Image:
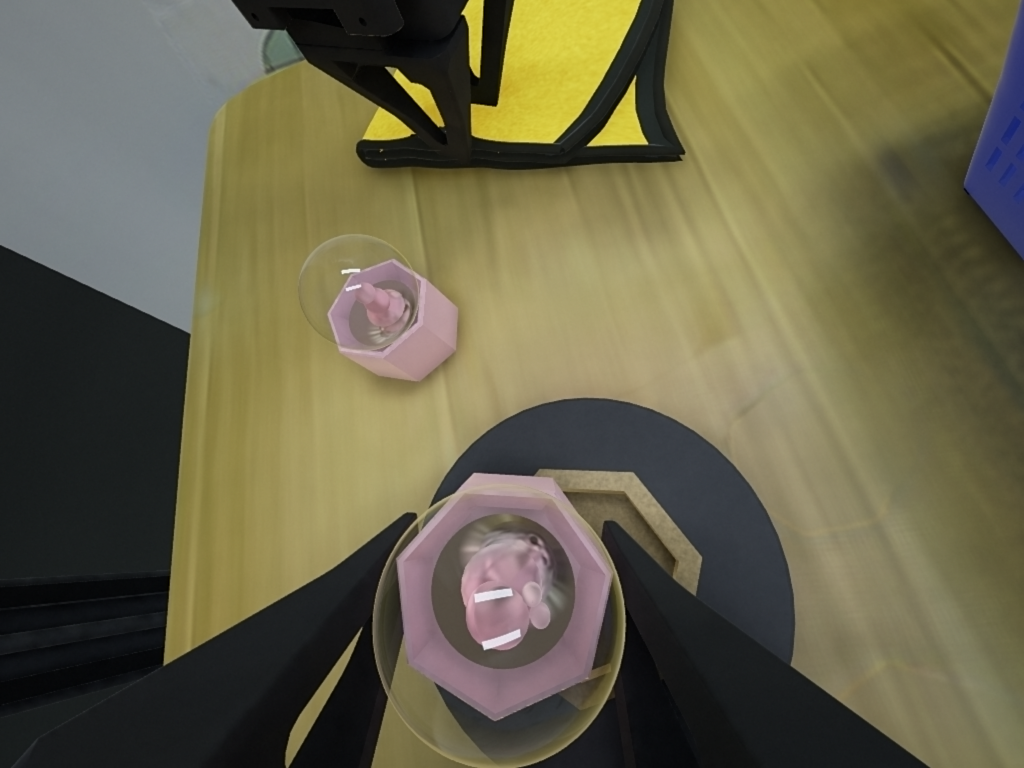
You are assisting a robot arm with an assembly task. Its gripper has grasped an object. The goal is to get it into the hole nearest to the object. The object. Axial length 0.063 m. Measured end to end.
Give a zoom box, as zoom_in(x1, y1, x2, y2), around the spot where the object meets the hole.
zoom_in(230, 238, 760, 768)
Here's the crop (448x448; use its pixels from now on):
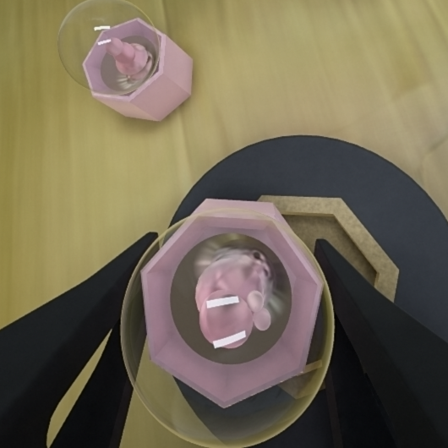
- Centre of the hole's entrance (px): (298, 284)
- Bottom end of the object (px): (235, 273)
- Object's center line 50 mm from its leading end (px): (228, 318)
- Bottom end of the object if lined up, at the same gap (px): (294, 287)
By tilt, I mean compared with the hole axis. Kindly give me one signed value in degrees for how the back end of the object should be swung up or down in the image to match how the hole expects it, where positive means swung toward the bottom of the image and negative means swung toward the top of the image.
-7°
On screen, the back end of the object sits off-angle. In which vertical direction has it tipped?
Down
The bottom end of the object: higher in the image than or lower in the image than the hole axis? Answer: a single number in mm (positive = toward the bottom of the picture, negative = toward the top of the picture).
-3.8
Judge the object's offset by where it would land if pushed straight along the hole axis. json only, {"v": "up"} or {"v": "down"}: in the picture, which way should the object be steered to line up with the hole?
{"v": "down"}
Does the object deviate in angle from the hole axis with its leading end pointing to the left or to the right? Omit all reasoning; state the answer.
Left
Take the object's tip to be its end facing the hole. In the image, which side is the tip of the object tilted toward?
Left
